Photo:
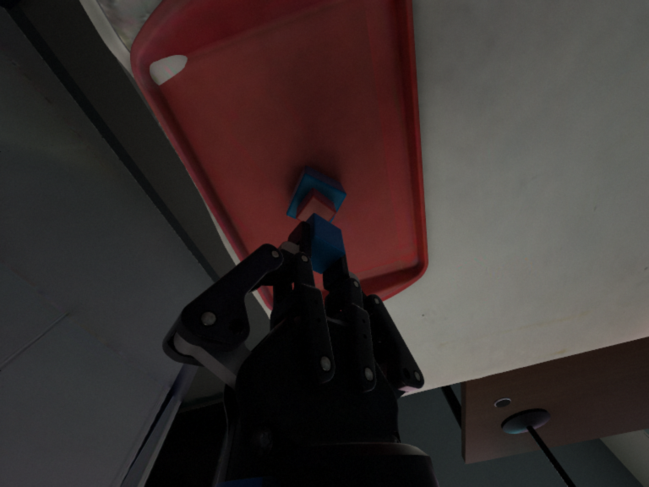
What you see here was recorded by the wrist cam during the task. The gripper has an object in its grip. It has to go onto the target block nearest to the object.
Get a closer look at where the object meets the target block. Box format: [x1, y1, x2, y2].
[250, 160, 350, 260]
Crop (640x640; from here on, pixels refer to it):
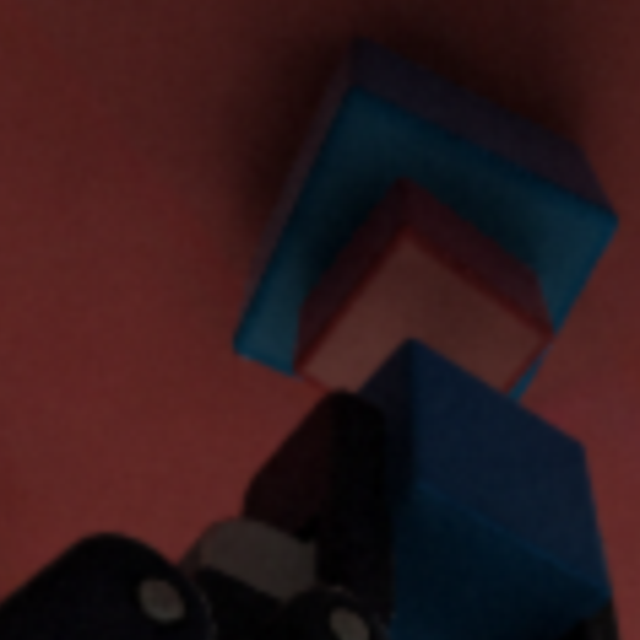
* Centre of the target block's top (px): (424, 354)
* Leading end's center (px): (429, 460)
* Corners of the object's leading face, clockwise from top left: (408, 328), (589, 442), (447, 573), (271, 478)
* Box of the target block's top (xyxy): [288, 222, 560, 475]
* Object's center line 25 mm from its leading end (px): (436, 595)
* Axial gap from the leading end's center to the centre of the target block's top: 35 mm
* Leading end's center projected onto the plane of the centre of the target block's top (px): (421, 357)
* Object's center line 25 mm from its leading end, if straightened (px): (437, 556)
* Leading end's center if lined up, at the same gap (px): (432, 456)

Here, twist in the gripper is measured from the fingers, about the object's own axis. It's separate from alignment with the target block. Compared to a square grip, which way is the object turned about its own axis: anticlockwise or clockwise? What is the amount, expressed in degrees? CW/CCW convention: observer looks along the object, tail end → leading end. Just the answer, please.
Clockwise, 0.7 degrees

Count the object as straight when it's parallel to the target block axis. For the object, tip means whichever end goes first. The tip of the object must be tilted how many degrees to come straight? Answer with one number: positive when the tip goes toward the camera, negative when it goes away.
-12.8°
